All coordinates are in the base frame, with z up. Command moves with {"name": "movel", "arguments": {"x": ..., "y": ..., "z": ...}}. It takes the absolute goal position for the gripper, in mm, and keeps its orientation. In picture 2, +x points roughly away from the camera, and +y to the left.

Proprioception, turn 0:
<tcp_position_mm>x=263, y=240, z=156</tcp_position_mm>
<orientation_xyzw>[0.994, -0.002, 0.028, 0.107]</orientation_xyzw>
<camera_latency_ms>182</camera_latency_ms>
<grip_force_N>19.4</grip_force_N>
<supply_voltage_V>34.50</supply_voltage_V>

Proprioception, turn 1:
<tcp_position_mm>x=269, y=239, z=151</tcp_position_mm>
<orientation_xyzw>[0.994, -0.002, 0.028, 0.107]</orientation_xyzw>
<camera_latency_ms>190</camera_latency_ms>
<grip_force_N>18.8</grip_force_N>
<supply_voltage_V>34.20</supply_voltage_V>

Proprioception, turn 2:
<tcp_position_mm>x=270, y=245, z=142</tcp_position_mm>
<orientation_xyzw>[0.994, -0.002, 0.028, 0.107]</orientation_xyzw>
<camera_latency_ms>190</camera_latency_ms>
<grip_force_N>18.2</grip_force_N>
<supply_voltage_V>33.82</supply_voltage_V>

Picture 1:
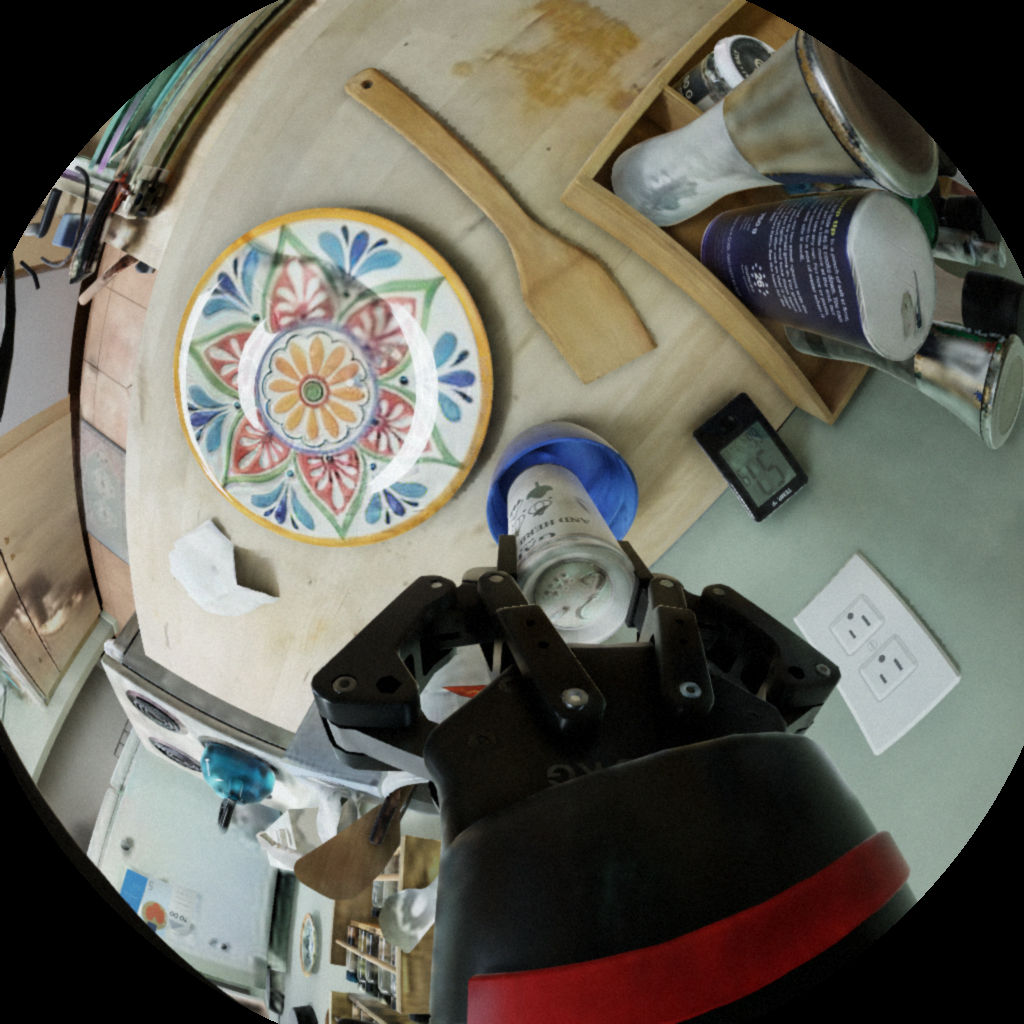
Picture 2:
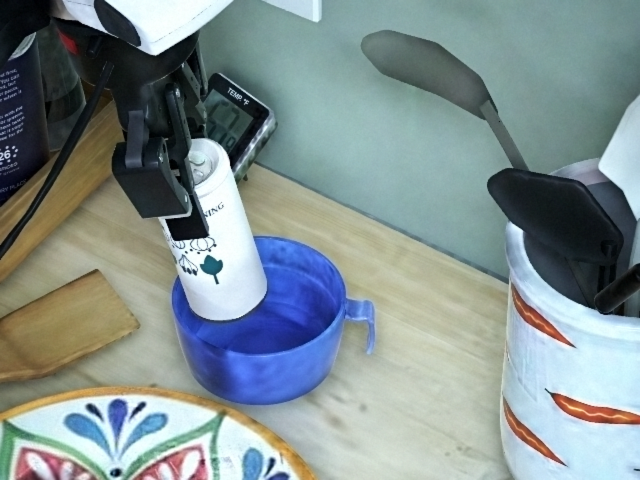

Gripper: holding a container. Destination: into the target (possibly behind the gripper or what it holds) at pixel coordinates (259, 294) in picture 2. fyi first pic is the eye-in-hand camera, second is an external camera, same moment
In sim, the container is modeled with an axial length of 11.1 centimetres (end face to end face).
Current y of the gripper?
245 mm

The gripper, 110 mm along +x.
{"name": "movel", "arguments": {"x": 380, "y": 245, "z": 142}}

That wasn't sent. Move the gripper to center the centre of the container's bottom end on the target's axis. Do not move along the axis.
{"name": "movel", "arguments": {"x": 287, "y": 228, "z": 142}}
